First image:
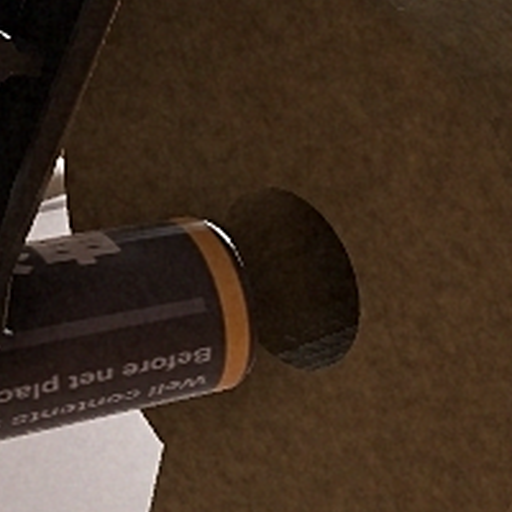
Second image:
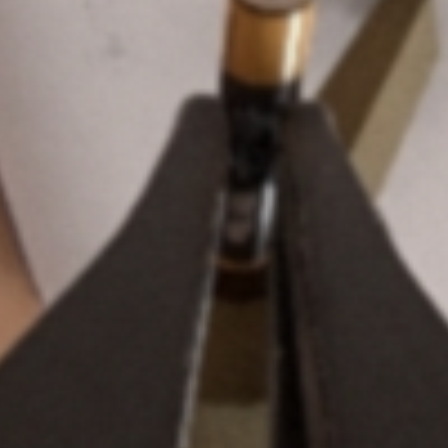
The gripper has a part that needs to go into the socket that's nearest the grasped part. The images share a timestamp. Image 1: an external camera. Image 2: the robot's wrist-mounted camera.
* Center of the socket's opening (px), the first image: (288,280)
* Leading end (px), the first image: (221,300)
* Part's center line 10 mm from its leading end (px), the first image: (38,335)
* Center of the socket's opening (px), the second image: (246,267)
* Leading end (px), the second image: (239,243)
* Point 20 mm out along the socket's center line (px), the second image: (221,160)
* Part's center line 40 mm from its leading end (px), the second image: (270,9)
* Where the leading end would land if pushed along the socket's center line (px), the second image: (245,268)
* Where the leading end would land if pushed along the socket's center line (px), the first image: (289,278)
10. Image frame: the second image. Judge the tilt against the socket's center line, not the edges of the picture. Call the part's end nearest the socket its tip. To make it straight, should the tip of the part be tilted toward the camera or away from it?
The tip should be tilted 5° toward the camera.
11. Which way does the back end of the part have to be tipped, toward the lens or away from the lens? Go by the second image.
Away from the lens
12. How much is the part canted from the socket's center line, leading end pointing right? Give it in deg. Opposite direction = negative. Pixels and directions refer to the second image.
-14
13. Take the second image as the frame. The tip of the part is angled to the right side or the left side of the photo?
It is angled to the left side.
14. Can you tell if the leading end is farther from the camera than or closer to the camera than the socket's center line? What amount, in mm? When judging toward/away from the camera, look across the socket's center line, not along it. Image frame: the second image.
Closer, 0.1 mm
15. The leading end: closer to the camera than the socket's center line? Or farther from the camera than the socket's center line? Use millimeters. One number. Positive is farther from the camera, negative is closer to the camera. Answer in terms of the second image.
-0.1
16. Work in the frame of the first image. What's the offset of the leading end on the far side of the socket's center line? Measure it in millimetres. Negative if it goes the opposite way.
-0.2
